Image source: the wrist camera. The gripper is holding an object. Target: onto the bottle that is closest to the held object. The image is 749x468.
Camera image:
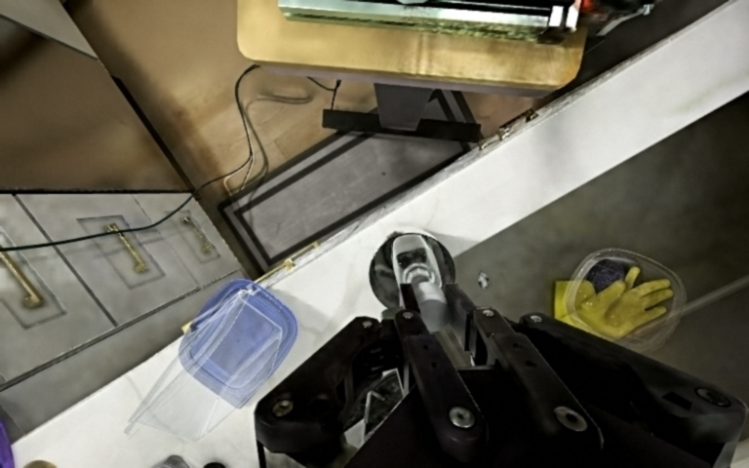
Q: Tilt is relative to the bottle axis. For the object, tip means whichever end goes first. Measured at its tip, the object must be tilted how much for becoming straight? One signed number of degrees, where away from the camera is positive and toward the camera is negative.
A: +12.6°
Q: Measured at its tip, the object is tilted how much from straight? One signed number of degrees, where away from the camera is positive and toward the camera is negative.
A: -12.6°
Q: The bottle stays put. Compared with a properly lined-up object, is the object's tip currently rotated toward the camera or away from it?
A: The tip is rotated 12.6° toward the camera.
